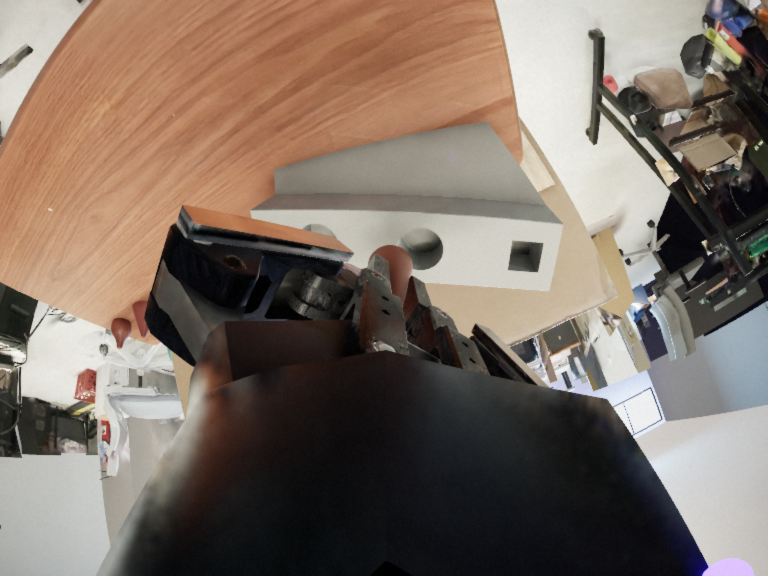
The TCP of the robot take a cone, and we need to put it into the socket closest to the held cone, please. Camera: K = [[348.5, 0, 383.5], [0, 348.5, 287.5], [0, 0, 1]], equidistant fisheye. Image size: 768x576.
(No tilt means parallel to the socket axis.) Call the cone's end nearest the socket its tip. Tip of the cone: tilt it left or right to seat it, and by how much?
Right by 7°
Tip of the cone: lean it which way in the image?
Right
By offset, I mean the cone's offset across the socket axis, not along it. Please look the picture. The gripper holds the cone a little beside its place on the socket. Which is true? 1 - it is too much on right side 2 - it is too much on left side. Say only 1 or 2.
2
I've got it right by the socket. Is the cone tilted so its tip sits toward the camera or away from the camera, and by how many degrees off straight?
Tip away from the camera, 13°
